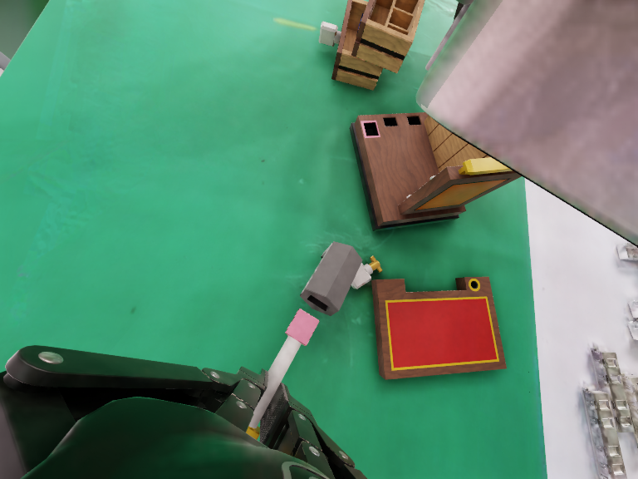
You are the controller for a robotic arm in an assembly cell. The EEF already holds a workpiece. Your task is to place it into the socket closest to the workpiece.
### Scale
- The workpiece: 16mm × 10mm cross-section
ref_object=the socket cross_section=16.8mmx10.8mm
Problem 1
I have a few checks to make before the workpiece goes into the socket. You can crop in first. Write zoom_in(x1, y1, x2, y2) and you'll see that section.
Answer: zoom_in(220, 240, 380, 400)
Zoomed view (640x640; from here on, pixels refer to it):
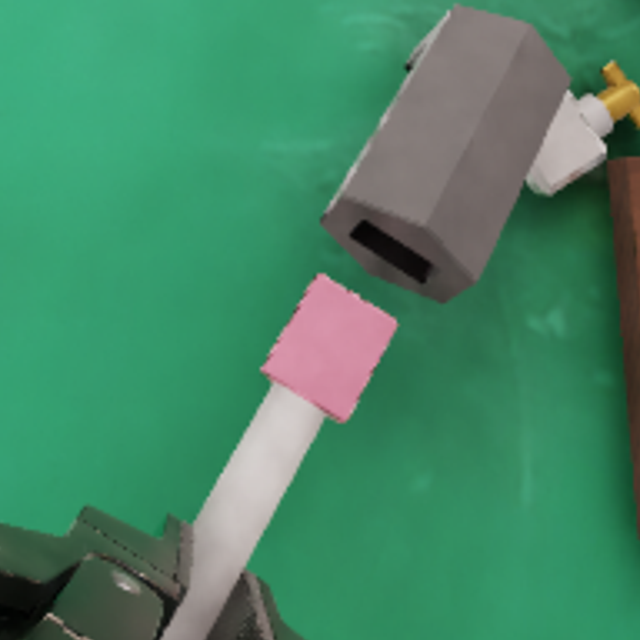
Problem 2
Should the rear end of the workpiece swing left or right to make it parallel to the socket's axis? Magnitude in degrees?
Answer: right, 0.4°
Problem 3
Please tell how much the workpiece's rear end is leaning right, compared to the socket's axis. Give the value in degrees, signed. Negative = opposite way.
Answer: -0.4
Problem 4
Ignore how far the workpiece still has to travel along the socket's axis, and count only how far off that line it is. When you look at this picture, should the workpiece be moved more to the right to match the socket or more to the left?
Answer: right
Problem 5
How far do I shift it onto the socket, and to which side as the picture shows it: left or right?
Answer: 2.1 mm to the right
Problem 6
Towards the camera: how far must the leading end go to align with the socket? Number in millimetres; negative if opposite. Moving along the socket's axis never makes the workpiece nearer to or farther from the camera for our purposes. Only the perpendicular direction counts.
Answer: -0.6
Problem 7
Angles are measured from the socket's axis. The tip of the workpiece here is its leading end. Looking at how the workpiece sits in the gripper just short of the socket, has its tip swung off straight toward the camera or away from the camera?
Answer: Its tip has swung 9.9° toward the camera.
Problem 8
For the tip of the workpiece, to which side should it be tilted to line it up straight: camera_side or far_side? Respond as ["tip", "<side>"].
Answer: ["tip", "far_side"]
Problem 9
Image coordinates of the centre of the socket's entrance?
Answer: (394, 252)
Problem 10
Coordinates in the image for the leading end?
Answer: (355, 299)
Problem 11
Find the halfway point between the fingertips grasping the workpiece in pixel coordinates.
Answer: (178, 610)
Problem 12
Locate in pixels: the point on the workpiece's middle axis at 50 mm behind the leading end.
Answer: (188, 600)
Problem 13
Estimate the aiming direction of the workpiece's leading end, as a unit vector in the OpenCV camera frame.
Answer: [0.48, -0.76, 0.43]
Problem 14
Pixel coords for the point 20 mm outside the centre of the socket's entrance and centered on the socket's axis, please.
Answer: (340, 353)
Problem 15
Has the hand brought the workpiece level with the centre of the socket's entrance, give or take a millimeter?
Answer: no
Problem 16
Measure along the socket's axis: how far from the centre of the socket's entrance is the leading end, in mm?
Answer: 11.1 mm
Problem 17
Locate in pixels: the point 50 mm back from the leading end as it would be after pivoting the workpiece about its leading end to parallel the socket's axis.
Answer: (188, 604)
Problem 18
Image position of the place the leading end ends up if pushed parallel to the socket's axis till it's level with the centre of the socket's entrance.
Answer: (384, 245)
